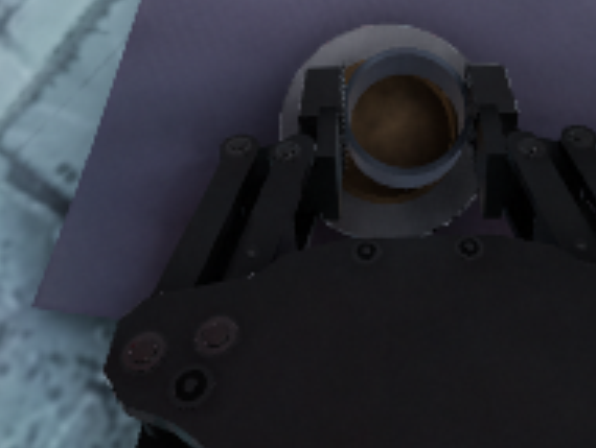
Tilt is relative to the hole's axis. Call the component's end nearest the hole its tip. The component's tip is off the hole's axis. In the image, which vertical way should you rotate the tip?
Up
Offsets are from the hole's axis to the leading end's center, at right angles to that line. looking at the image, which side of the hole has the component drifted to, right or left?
right
